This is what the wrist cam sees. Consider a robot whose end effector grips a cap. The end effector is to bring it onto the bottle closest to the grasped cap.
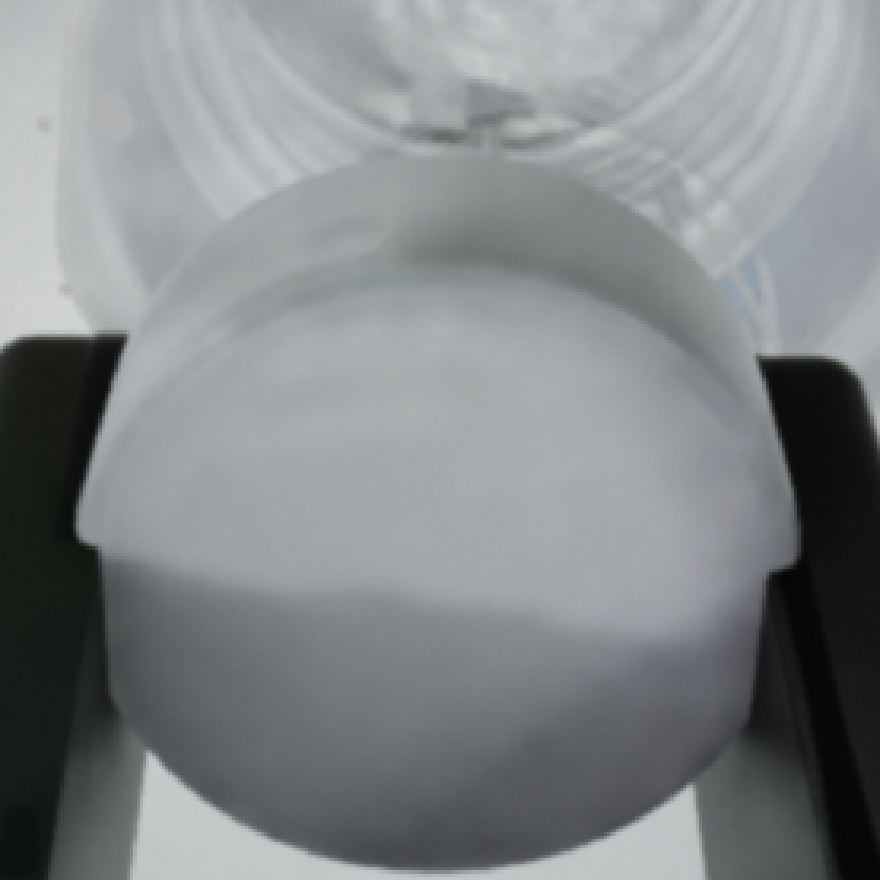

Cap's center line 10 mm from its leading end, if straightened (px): (437, 543)
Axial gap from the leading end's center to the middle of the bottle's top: 0.003 m

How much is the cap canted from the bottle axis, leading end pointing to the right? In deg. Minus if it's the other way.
0
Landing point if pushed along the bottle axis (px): (441, 422)

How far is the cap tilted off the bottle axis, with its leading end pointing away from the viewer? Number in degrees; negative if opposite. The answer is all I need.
-7

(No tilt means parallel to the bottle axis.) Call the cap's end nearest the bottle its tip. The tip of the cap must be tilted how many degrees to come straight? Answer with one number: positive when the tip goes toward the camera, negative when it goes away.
-7°
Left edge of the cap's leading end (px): (109, 459)
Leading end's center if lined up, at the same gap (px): (538, 448)
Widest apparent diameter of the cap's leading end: 659 px
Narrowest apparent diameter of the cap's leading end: 572 px
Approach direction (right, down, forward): [-0.03, -0.34, 0.94]
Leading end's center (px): (440, 450)
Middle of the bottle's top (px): (536, 421)
